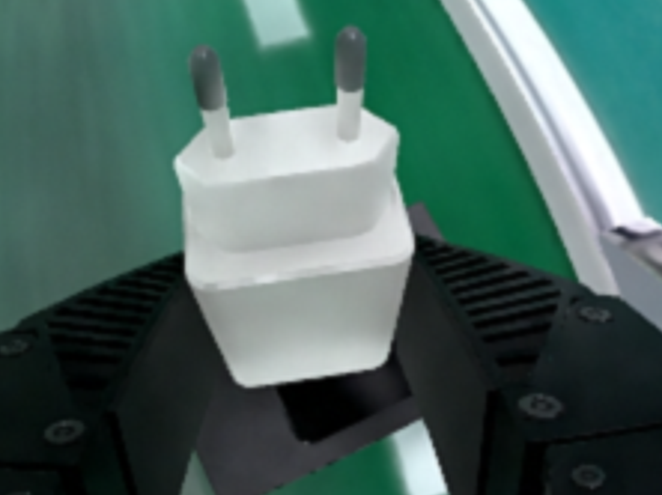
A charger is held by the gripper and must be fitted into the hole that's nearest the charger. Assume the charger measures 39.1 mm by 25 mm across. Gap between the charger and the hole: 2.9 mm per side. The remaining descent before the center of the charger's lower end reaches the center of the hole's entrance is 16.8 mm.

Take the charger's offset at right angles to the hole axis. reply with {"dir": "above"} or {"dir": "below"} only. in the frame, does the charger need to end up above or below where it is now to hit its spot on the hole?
{"dir": "below"}

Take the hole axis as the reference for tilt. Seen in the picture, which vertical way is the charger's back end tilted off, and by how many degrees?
Up, 12°

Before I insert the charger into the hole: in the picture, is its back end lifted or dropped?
Lifted

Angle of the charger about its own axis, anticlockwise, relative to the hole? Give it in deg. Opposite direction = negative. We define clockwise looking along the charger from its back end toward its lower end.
-17

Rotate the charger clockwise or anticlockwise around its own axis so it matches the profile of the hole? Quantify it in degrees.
17° anticlockwise

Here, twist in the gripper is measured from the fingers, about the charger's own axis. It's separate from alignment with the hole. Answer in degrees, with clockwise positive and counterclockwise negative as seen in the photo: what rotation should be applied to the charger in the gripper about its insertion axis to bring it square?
+6°

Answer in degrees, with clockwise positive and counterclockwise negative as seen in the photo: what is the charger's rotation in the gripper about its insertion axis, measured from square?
-6°

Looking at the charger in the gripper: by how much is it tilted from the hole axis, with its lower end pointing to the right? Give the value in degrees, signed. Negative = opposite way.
1
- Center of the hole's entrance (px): x=349, y=365
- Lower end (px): x=305, y=333
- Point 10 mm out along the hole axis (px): x=351, y=360
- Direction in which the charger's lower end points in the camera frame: [0.04, 0.47, 0.88]
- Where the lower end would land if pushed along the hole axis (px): x=307, y=344
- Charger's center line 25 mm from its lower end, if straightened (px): x=302, y=310
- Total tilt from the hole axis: 13°
